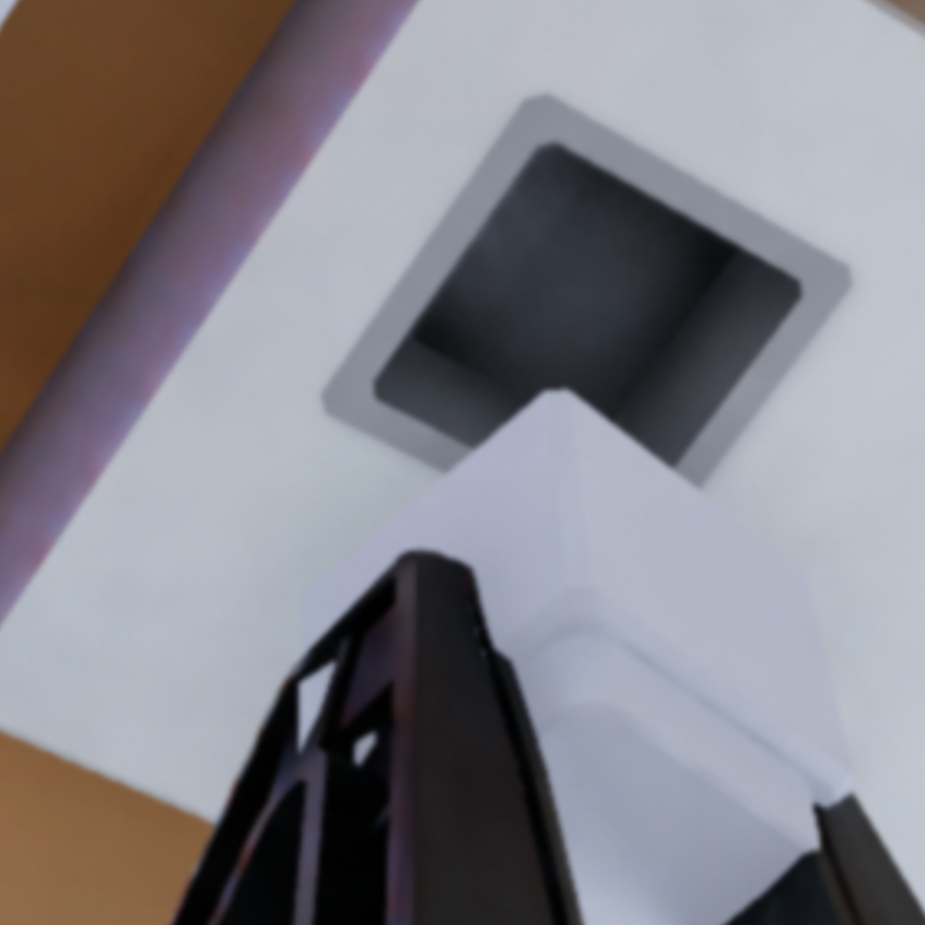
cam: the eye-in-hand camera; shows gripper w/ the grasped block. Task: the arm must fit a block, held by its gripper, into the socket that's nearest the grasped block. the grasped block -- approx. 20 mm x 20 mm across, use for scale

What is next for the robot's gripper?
Tilt the block's rear end 6° right and 7° to the near side, pivoting on its leading end. Turn it 10° counterclockwise, as seen from its rear end. Shift the block 6.0 mm right and 3.9 mm to the far side. Then slide it straight in.
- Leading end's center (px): [555, 588]
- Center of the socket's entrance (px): [588, 339]
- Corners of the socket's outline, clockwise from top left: [544, 135], [809, 285], [629, 528], [364, 393]
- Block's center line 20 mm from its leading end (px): [586, 872]
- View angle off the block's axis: 42°
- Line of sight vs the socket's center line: 29°
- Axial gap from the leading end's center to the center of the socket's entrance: 32.2 mm
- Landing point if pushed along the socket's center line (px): [485, 315]
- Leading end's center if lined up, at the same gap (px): [678, 614]
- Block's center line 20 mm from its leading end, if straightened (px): [615, 825]
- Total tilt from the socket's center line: 9°
